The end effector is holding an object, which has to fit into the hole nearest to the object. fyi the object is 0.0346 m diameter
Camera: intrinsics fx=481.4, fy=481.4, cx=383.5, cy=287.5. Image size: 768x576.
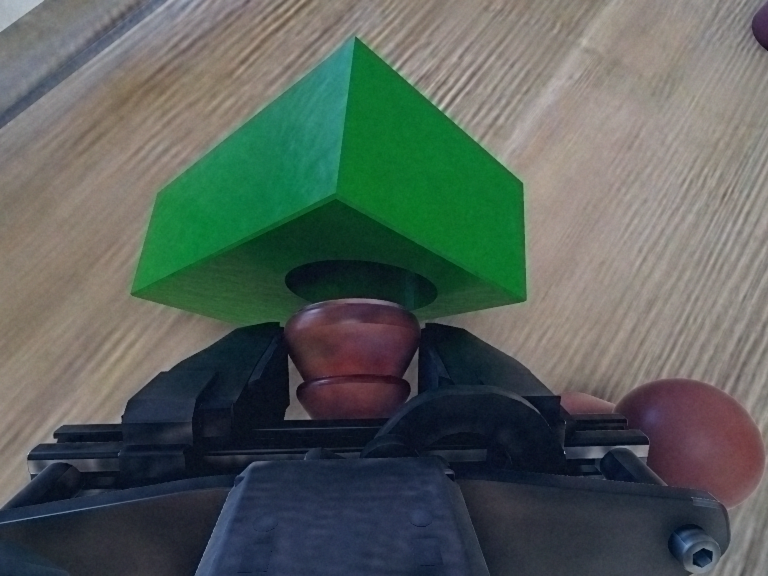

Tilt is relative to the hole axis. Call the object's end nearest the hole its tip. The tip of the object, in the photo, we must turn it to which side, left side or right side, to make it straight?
right
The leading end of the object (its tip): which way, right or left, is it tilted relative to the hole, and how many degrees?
Left, 6.6°
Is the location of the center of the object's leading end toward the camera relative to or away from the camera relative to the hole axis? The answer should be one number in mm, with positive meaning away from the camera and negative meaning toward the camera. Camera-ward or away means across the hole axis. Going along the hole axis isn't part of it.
7.5
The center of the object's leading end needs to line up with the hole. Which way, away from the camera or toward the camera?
toward
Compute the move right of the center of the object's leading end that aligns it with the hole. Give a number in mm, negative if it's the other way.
1.7
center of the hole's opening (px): (361, 290)
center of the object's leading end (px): (352, 315)
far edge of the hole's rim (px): (358, 312)
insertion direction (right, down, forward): [0.07, -0.94, 0.34]
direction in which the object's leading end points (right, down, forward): [-0.04, -0.94, 0.33]
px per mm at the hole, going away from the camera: 1.4
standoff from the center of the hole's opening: 4.4 mm
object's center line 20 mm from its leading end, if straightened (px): (344, 394)
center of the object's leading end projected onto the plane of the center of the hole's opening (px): (354, 299)
